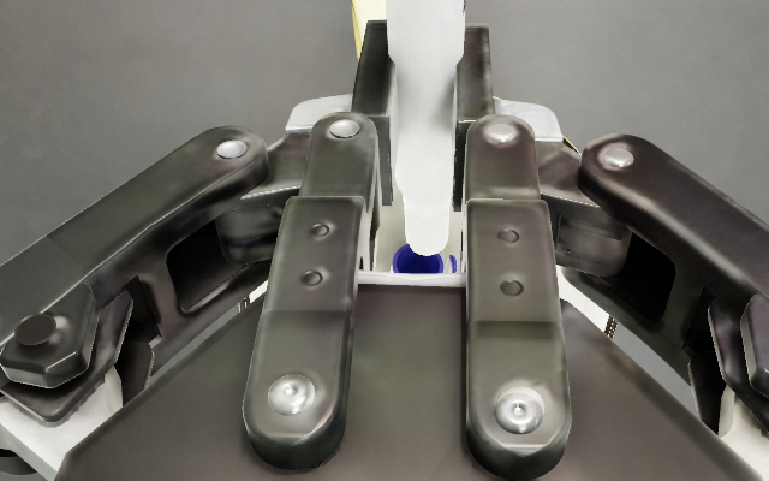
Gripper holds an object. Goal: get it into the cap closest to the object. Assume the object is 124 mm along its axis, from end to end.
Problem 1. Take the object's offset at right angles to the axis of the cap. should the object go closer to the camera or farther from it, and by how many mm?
farther from the camera, 2 mm

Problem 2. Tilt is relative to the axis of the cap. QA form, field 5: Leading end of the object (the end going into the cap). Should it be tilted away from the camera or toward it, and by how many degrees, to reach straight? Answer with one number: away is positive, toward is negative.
-3°

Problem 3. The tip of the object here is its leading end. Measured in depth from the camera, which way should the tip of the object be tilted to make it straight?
Toward the camera

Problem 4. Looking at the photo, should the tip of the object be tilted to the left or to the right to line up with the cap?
To the left.

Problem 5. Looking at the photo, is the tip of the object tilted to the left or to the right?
To the right.

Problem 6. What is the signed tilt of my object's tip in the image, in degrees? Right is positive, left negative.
8°
